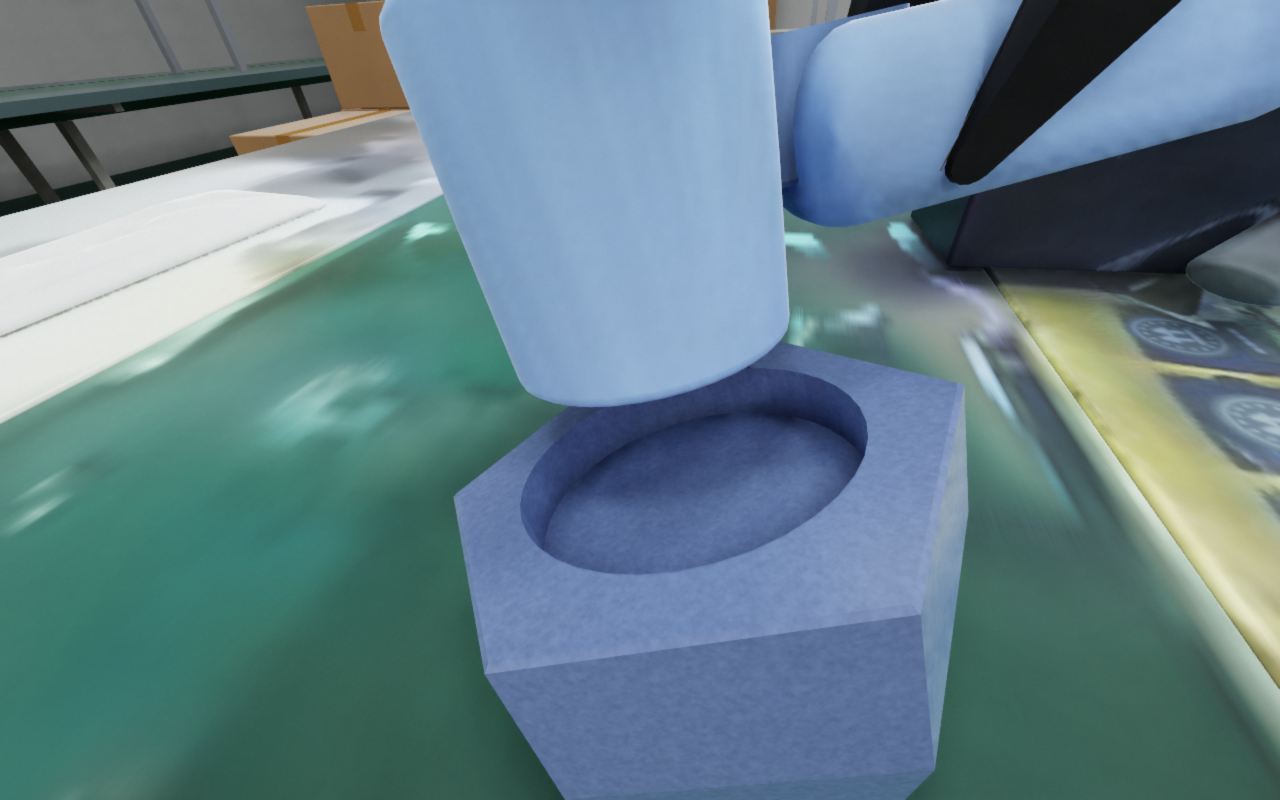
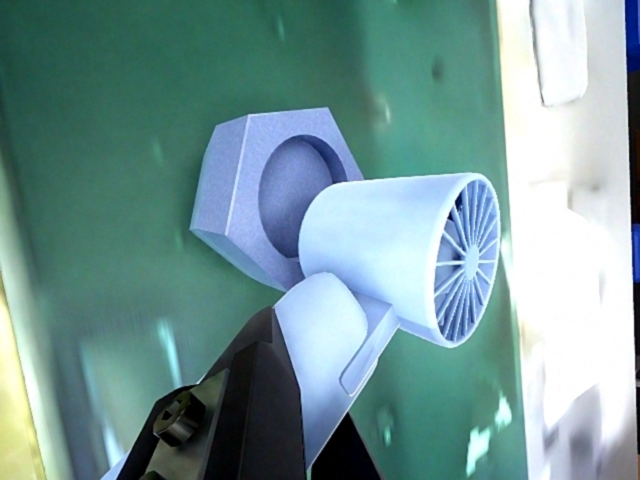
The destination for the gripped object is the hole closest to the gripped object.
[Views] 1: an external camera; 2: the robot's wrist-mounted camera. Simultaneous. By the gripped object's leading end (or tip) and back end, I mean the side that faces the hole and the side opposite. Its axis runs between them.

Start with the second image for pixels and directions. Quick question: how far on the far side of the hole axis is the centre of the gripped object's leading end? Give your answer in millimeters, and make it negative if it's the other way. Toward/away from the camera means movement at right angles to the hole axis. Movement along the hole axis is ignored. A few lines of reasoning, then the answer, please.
The second image: leading end at (342, 240), hole at (311, 200)
The first image: leading end at (651, 342), hole at (681, 443)
Let g be the gap along the axis, d the offset away from the second image's camera, and s the offset downward in the second image
s ≈ 16.7 mm
In the second image it looks 14.8 mm out along the axis: 0.7 g + 0.71 d - 0.07 s = 14.8
In the first image it looks 0.1 mm across the axis (right is positive): -0.85 d + 0.52 s = 0.1
Solving: g = 12.6 mm, d = 10.1 mm
Answer: 10.1
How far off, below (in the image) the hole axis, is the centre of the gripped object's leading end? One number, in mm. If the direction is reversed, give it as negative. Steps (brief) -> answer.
Leading end at (342, 240), hole at (311, 200)
Gap along the axis ≈ 12.4 mm
Pushed straight in, it lands at (322, 237)
Its miss has a component of 35.5 px toward the bottom of the picture
Scale that way ≈ 2.13 px/mm
Offset = 35.5 / 2.13 = 16.7 mm
Answer: 16.7
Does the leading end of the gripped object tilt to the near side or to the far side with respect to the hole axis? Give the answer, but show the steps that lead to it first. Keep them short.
Leading end at (342, 240)
50 mm back along its center line: (454, 259)
If it were straight, that would be at (459, 259)
The difference has a component of 3.9 px to the near side
At about 0.97 px/mm, that's 3.9 / 0.97 = 4.0 mm
Its back end leans asin(4.0 / 50) = 5° that way, so its leading end points to the far side
Answer: far side
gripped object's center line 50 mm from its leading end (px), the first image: (579, 33)
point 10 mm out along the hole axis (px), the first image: (665, 391)
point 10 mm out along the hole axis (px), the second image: (327, 201)
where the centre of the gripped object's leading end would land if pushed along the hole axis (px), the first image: (668, 398)
